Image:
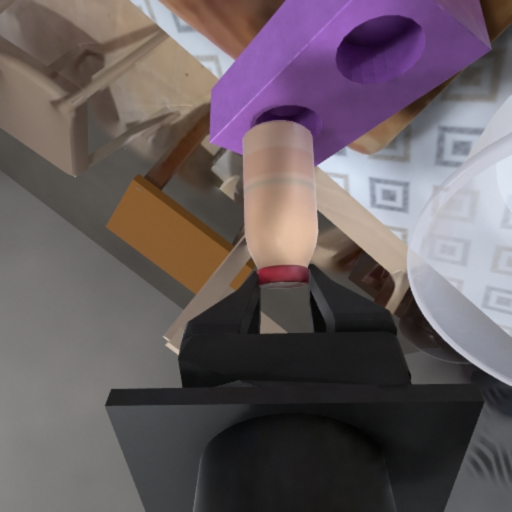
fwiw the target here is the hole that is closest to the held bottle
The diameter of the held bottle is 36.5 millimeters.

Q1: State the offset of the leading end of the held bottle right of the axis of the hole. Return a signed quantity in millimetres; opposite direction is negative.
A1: -6.0
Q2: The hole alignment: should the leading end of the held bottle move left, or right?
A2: right
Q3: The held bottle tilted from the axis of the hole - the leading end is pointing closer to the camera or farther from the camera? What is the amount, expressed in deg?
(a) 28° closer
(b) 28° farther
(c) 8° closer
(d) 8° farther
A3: c
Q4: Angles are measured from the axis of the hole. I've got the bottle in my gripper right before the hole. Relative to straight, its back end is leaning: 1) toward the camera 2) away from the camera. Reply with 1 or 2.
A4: 2
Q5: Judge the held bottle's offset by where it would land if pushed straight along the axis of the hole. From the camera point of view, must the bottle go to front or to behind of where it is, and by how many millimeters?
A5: To behind, 5.4 mm
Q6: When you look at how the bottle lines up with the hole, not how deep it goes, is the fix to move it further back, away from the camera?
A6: Yes
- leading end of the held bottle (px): (276, 135)
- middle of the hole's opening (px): (287, 128)
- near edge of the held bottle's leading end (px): (276, 118)
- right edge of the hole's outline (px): (322, 126)
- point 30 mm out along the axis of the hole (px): (289, 176)
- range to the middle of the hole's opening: 24.5 cm
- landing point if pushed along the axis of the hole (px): (276, 122)
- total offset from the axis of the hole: 8.1 mm
